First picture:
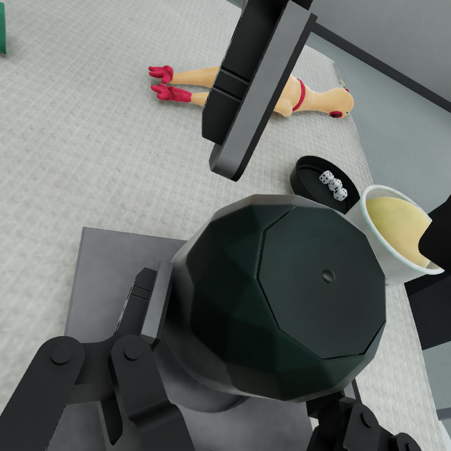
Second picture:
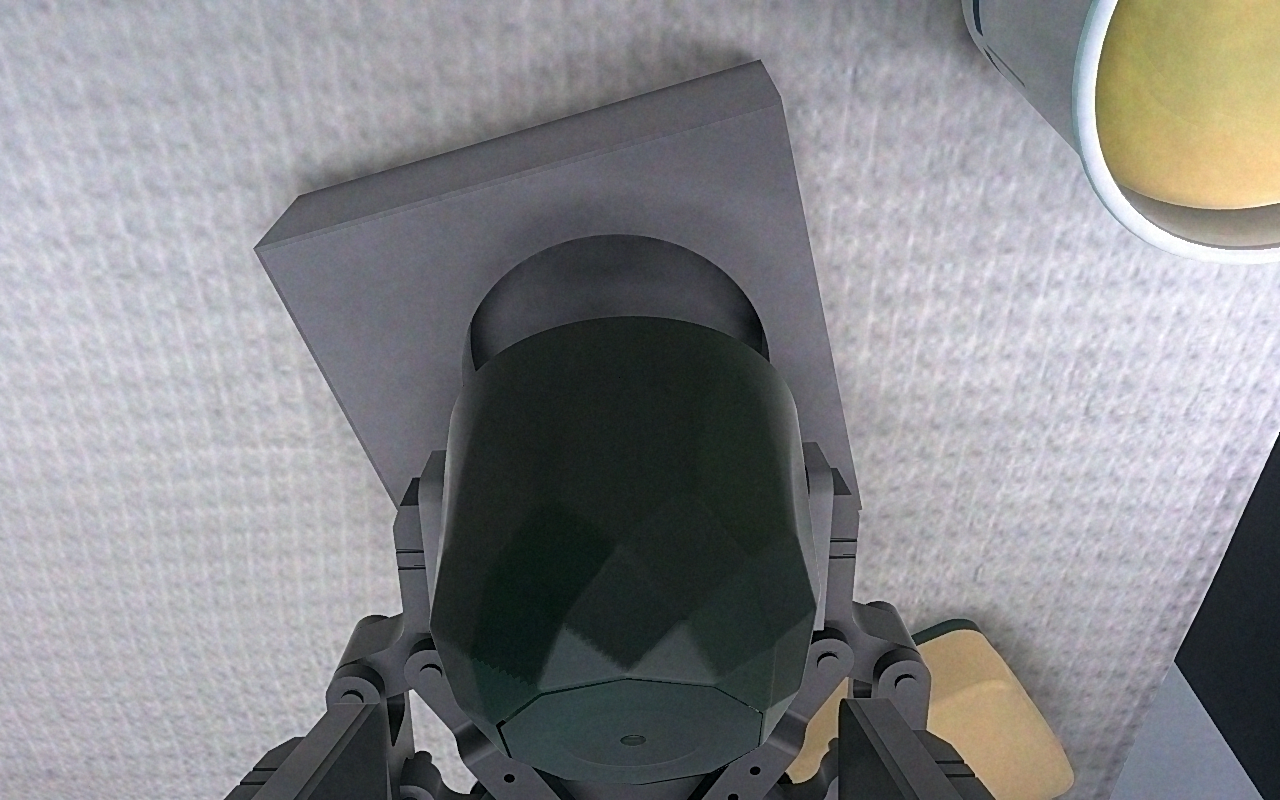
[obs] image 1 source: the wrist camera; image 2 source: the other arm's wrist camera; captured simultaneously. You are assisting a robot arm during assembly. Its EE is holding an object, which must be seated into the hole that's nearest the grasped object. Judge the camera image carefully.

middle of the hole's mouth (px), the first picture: [209, 330]
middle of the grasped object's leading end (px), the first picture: [238, 303]
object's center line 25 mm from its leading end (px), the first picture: [262, 295]
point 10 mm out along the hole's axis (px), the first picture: [216, 323]
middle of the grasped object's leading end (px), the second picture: [625, 440]
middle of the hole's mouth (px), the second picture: [617, 378]
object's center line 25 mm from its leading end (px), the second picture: [627, 536]
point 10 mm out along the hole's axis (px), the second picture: [616, 400]
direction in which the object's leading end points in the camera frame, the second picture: [-0.02, -0.75, 0.66]
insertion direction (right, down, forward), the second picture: [-0.01, -0.54, 0.84]
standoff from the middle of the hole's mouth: 31.7 mm
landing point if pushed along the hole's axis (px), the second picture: [625, 367]
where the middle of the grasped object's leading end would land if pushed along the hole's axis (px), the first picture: [213, 325]
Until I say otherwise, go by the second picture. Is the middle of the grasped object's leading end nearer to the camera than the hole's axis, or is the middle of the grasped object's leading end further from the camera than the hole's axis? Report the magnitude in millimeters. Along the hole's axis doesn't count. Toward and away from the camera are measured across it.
nearer, 3.2 mm
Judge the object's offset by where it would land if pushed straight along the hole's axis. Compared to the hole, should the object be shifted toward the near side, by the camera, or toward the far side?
Toward the far side, 3.2 mm.
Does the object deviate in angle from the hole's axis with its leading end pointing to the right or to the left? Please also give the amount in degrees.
left, 1 deg
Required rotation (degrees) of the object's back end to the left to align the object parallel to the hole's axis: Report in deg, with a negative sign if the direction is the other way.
1
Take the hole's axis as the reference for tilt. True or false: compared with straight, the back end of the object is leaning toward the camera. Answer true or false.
false
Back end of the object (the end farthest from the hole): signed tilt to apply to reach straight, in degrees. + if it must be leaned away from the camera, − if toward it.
-16°
